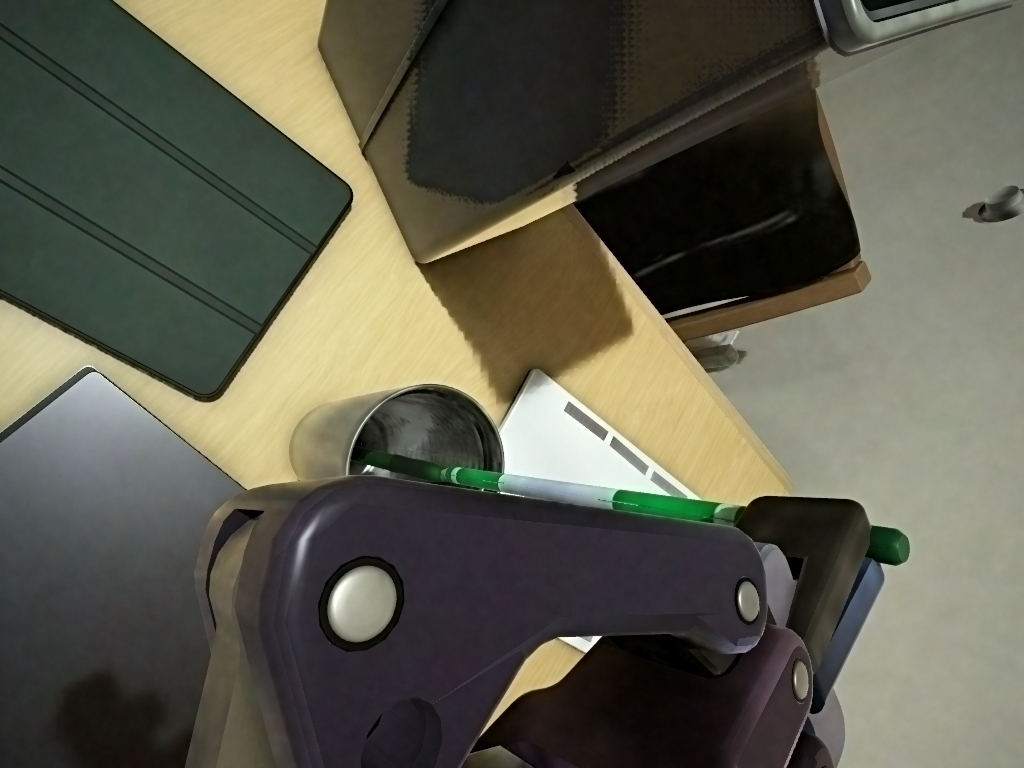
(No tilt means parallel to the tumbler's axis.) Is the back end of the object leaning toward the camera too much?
No
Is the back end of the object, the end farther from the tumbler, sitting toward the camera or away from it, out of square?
Away from it
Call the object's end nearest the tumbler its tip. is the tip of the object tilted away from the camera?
no
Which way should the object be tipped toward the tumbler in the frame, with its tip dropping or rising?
rising
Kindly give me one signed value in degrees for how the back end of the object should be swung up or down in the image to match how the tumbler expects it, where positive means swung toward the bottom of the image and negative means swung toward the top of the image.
+2°
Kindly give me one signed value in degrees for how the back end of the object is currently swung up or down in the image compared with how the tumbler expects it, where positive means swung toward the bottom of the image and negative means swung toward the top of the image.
-2°
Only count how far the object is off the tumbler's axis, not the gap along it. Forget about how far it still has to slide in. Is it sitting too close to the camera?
No
